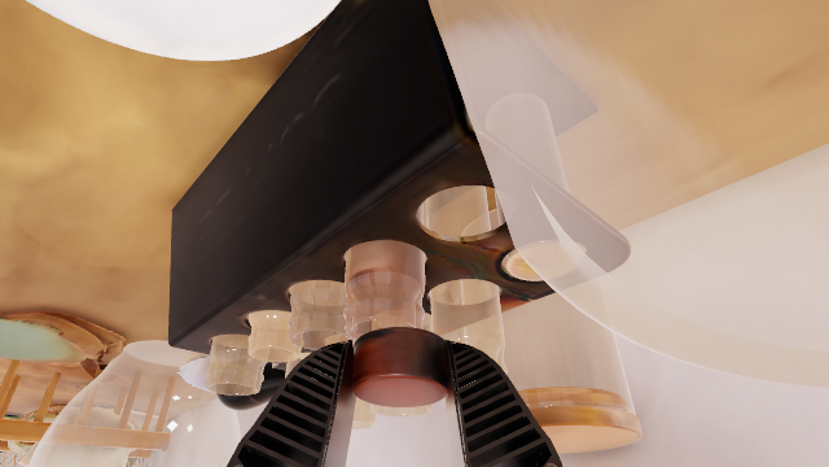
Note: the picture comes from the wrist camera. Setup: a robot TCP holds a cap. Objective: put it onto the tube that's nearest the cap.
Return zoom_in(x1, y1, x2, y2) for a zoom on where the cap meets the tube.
zoom_in(310, 230, 510, 430)
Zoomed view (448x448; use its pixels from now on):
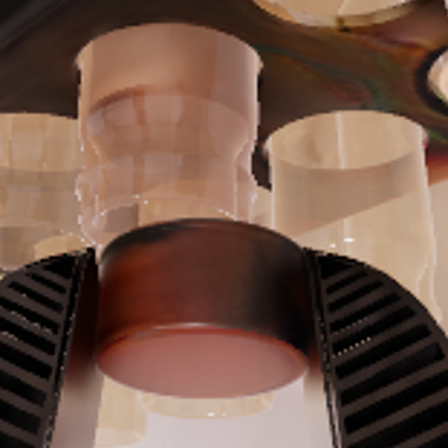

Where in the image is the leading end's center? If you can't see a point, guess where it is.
[205, 264]

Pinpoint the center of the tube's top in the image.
[165, 231]

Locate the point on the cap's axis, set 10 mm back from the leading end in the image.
[203, 332]

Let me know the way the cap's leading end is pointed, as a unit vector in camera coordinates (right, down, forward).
[0.01, -0.79, 0.61]

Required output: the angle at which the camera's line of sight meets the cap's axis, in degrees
66

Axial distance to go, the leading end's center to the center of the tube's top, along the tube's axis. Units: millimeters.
5.7 mm

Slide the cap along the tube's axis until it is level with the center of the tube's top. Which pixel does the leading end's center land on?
[205, 227]

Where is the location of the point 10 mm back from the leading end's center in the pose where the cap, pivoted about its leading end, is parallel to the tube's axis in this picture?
[205, 334]

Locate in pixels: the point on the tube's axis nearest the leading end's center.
[165, 268]

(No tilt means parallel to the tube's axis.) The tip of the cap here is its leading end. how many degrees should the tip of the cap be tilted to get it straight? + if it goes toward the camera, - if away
+5°

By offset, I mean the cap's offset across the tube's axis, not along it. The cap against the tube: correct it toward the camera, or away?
away

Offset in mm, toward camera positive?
1.9 mm

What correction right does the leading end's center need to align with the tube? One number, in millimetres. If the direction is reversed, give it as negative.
-5.9

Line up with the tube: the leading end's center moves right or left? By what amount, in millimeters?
5.9 mm left
